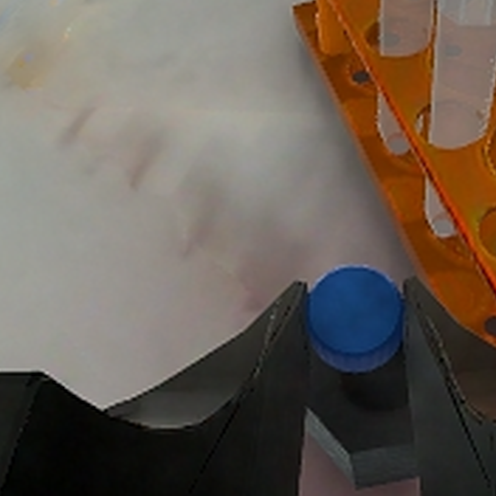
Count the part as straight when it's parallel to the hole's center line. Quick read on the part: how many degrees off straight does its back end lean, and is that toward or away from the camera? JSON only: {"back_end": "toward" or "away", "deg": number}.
{"back_end": "toward", "deg": 13}

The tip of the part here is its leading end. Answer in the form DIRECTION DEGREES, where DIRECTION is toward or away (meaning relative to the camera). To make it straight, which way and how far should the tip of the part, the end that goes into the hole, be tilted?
toward 13

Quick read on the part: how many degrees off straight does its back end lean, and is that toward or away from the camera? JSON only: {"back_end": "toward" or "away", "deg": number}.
{"back_end": "toward", "deg": 13}

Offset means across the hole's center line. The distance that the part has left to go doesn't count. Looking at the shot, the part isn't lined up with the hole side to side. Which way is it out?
Left

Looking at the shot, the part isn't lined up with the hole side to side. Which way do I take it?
Right
